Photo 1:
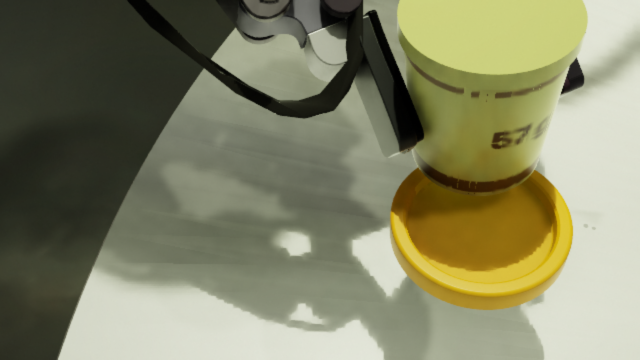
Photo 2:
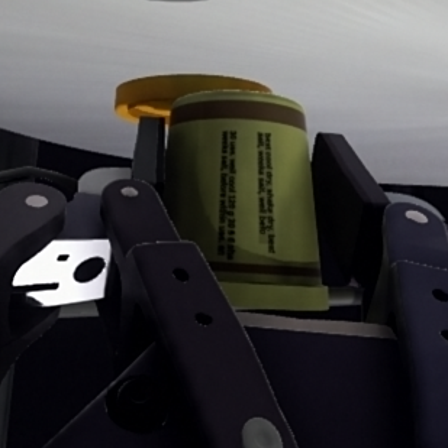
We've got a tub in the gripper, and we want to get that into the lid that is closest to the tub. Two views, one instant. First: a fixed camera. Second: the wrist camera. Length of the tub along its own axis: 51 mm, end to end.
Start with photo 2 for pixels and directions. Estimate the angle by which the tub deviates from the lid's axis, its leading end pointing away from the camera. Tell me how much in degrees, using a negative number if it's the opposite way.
2
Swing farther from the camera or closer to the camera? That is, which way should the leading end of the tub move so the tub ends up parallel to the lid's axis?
closer
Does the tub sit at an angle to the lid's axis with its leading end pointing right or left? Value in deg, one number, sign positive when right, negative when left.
0
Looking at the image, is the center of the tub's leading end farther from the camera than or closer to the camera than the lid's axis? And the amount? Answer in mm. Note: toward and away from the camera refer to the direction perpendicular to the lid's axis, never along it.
closer, 20.5 mm
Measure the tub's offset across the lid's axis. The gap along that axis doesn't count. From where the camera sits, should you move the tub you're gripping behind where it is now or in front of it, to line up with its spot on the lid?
Behind
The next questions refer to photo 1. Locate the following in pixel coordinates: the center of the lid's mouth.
(480, 217)
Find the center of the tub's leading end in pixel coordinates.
(474, 150)
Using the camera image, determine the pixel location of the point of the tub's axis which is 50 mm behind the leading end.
(490, 13)
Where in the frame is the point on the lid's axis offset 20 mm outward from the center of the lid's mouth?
(489, 171)
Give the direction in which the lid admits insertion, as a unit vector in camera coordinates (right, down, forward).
[0.05, 0.63, 0.77]
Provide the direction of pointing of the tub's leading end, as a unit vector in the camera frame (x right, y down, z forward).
[0.07, 0.65, 0.76]
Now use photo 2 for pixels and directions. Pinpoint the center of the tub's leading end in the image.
(236, 106)
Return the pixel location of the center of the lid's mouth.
(193, 116)
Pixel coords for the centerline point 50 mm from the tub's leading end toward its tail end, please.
(235, 296)
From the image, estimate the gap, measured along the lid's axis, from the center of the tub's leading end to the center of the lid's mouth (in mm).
0.8 mm
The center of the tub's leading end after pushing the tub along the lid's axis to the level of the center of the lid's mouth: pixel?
(236, 103)
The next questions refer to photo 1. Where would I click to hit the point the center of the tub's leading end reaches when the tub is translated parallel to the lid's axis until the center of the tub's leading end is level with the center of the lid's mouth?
(474, 152)
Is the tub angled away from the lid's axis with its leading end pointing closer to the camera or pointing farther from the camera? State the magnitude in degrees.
closer, 1 degree
